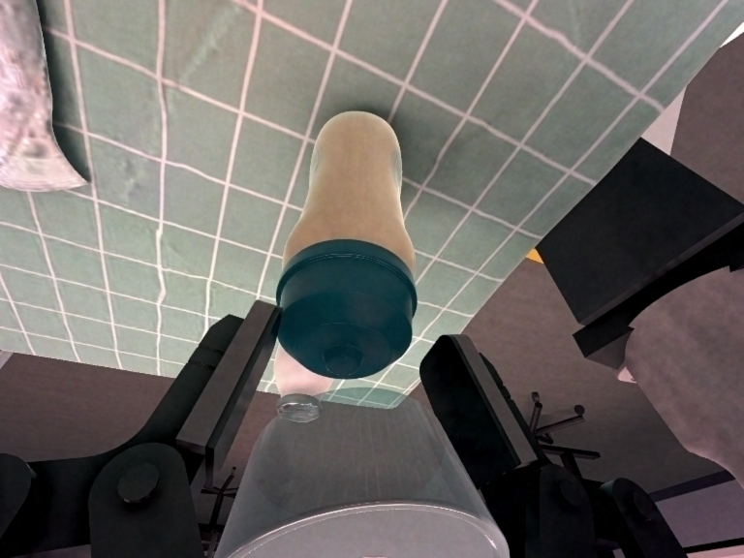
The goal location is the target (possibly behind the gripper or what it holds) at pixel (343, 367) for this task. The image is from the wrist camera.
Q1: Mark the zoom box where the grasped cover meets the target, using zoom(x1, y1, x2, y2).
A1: zoom(170, 218, 510, 558)
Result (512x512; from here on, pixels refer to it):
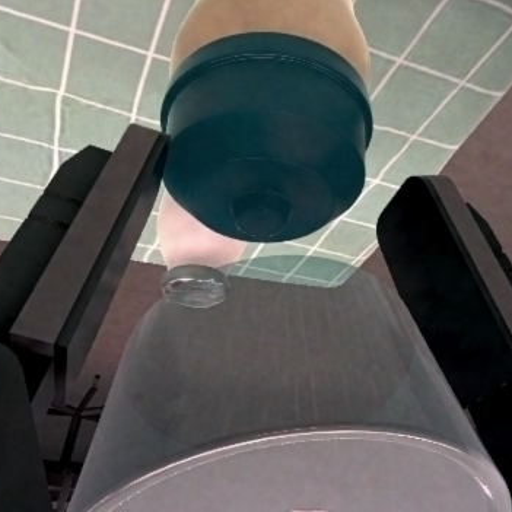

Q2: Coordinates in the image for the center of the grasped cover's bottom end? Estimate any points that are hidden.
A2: (274, 366)

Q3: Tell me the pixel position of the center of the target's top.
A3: (261, 224)

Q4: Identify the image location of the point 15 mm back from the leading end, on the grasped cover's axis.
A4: (282, 466)

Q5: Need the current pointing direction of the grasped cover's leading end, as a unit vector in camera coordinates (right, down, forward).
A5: [-0.13, -0.43, 0.89]

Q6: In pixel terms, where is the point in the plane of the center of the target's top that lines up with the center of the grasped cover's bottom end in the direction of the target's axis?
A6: (278, 231)

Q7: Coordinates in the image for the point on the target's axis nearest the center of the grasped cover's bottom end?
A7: (253, 361)

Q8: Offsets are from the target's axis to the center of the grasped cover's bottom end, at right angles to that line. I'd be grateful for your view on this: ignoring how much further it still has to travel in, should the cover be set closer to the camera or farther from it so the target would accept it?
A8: closer

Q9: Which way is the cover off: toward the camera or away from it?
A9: Away from the camera, 2 mm.

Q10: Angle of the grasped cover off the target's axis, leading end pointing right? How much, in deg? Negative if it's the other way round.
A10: -5.9

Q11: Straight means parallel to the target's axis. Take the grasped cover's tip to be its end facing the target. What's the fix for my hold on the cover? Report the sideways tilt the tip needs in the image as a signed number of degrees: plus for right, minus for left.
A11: 5.9°

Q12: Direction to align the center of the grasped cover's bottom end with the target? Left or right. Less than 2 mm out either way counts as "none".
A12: left

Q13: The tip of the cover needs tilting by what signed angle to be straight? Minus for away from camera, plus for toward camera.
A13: +18.7°

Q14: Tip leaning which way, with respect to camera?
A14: Away from the camera.

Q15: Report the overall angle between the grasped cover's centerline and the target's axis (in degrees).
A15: 19.6 degrees
